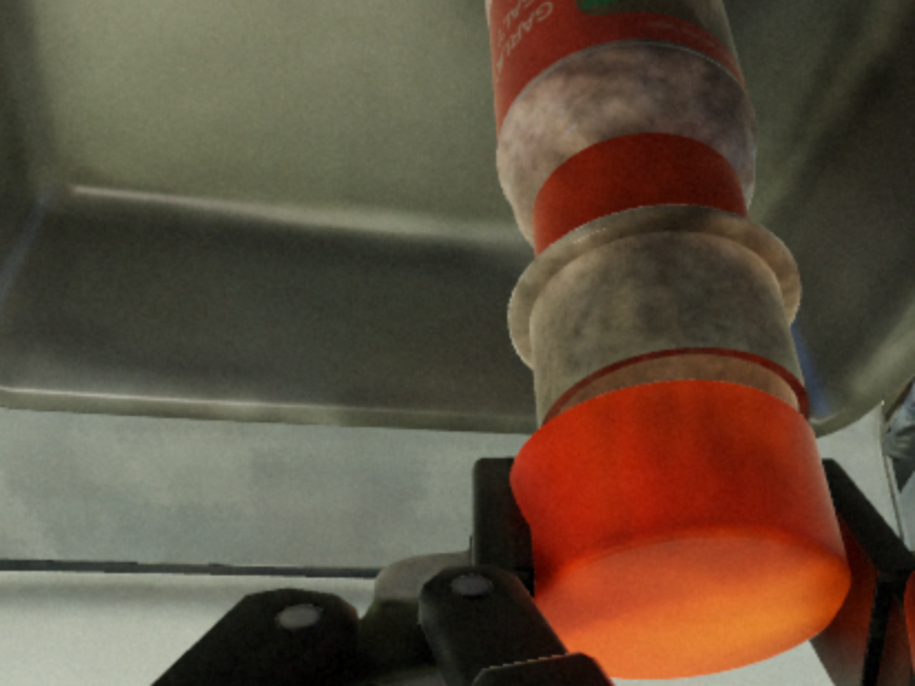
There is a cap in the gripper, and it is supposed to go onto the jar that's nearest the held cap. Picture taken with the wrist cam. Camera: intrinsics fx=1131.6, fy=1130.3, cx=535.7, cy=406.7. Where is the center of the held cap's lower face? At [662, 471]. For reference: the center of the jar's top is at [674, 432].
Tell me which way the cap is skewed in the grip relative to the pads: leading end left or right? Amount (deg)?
left, 2°
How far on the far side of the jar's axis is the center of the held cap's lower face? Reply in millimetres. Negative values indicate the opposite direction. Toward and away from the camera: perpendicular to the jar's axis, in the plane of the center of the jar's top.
2
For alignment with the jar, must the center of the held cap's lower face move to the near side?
yes
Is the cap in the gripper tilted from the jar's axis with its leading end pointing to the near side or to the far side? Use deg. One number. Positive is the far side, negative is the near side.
0
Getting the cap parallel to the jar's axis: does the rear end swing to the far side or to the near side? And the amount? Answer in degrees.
0°
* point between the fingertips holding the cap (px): [649, 514]
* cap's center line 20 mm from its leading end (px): [682, 598]
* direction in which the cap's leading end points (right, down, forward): [-0.07, -0.80, 0.59]
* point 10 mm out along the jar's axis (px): [685, 492]
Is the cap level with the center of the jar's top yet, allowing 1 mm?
no
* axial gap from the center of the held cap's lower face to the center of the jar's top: 5 mm
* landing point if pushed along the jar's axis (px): [657, 444]
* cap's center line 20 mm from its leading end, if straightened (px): [683, 599]
